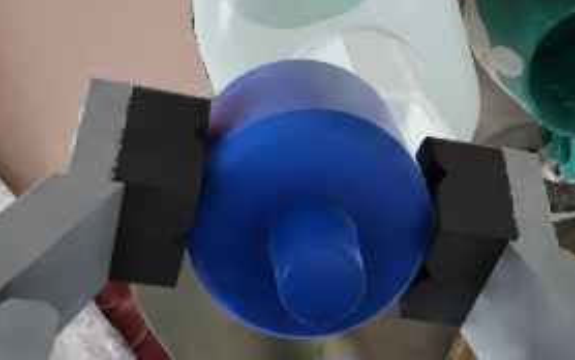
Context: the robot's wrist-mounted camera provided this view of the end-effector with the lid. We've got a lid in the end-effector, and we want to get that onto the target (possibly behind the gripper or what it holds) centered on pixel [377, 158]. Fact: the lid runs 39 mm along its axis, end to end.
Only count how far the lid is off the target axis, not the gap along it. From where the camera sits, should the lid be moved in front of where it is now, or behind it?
behind
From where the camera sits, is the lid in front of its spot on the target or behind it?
in front
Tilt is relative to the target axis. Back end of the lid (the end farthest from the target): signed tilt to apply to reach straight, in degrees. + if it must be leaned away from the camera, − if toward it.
9°
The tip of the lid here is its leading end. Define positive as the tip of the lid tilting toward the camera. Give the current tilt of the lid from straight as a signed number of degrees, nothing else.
-9
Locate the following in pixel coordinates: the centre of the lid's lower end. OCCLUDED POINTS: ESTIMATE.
(296, 158)
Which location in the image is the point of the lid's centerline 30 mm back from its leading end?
(315, 253)
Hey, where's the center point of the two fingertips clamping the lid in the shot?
(308, 143)
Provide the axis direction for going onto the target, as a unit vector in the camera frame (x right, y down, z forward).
[-0.18, -0.37, 0.91]
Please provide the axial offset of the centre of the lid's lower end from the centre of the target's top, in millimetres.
5 mm
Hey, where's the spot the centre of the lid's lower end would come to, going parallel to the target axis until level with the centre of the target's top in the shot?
(292, 139)
